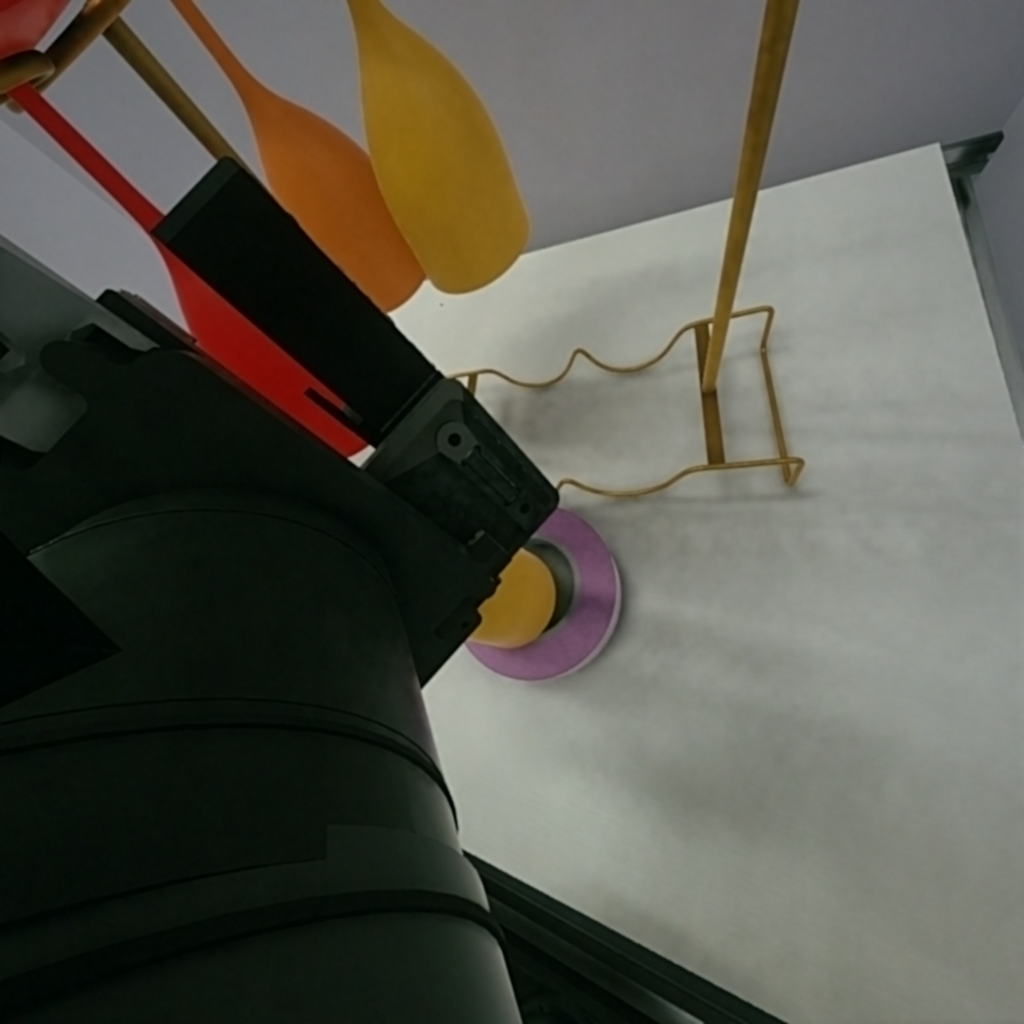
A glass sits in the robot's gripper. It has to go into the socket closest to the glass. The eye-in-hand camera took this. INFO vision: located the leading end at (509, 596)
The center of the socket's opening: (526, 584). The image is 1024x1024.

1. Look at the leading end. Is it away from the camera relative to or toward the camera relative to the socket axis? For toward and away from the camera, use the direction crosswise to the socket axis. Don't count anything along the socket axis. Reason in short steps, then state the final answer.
Leading end at (509, 596), socket at (526, 584)
Gap along the axis ≈ 1.9 mm
Pushed straight in, it lands at (509, 596)
Its miss has a component of 10.3 px away from the camera
Scale that way ≈ 1.07 px/mm
Offset = 10.3 / 1.07 = 9.6 mm
Answer: away
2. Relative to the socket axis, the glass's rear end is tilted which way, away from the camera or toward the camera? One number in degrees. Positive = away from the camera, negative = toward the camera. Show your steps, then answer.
If it were straight, the glass would be seen about 24° from end-on
It's seen about 25° from end-on
Its rear end leans 25 - 24 = 1° away from the camera, so its leading end points toward the camera
Answer: 1
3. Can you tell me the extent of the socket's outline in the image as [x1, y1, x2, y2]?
[482, 538, 574, 635]
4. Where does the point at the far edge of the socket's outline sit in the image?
(487, 567)
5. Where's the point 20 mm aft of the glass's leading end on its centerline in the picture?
(499, 592)
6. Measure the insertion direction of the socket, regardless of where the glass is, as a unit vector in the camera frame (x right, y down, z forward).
[0.37, 0.35, 0.86]
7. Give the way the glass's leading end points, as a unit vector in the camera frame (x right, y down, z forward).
[0.38, 0.36, 0.85]
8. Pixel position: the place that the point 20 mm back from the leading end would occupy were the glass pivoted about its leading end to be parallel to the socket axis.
(499, 592)
